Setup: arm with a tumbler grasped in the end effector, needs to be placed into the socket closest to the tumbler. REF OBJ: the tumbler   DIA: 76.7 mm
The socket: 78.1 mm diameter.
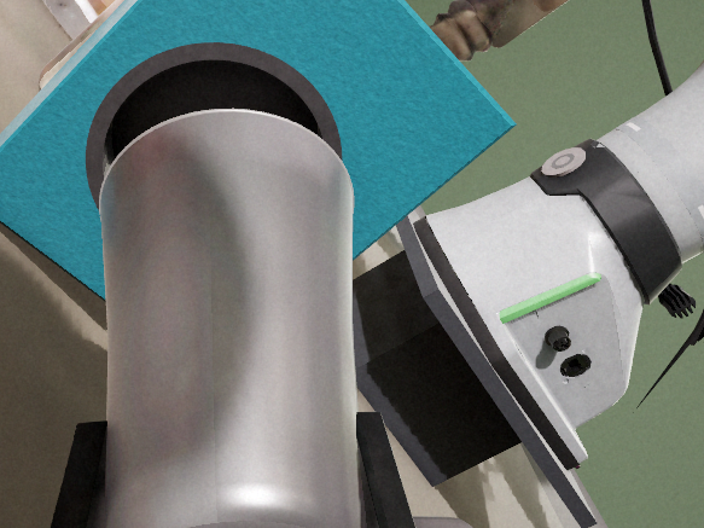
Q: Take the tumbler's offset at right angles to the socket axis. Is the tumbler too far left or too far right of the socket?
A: right
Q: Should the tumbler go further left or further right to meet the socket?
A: left
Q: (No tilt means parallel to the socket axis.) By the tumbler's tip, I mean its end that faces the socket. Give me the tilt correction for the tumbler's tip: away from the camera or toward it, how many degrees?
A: Away from the camera, 15.0°
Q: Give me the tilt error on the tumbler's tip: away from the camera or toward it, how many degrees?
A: Toward the camera, 15.0°
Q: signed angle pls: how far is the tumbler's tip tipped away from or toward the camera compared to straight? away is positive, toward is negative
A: -15.0°
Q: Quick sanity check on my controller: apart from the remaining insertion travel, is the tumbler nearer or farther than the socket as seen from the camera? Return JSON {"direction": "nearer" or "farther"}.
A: {"direction": "nearer"}
